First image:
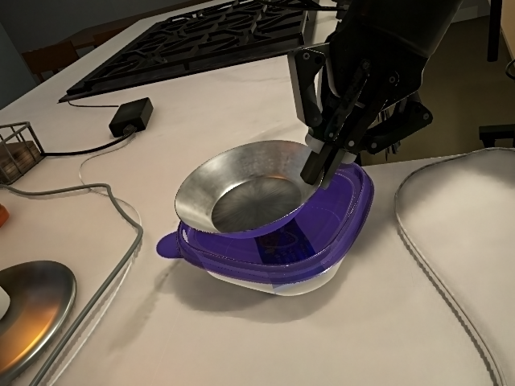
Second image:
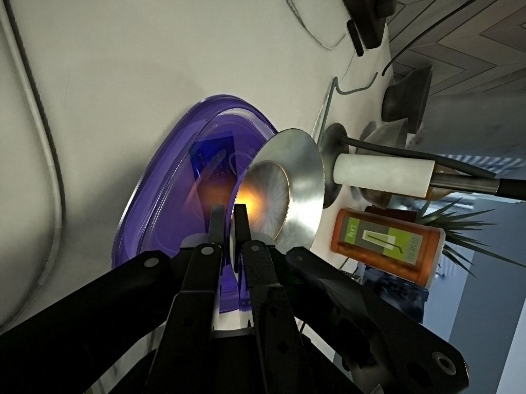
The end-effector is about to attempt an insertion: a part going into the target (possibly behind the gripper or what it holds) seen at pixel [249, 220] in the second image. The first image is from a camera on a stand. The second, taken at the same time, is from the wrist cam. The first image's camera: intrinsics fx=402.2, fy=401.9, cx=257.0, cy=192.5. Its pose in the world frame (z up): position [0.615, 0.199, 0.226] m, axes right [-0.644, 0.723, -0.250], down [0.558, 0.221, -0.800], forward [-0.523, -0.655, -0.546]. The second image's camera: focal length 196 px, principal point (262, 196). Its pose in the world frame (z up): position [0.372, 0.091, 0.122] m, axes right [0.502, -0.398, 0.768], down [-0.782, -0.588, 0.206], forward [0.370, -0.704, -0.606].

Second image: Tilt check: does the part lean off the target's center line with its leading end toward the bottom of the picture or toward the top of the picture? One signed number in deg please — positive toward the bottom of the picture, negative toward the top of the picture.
1
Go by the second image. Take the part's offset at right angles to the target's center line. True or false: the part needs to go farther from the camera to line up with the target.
False
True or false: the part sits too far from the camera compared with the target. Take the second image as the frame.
True
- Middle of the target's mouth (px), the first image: (271, 198)
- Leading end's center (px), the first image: (255, 205)
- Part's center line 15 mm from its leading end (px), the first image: (251, 192)
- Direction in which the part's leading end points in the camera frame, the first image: [0.26, 0.78, 0.56]
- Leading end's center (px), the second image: (263, 207)
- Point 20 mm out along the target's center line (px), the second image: (267, 227)
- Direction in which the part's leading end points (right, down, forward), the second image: [-0.78, -0.18, 0.60]
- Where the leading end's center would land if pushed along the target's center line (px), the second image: (261, 207)
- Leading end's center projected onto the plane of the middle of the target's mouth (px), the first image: (256, 208)
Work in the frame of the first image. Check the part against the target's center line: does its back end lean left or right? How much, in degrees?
1 degree left
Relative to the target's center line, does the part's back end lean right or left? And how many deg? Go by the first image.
1 degree left
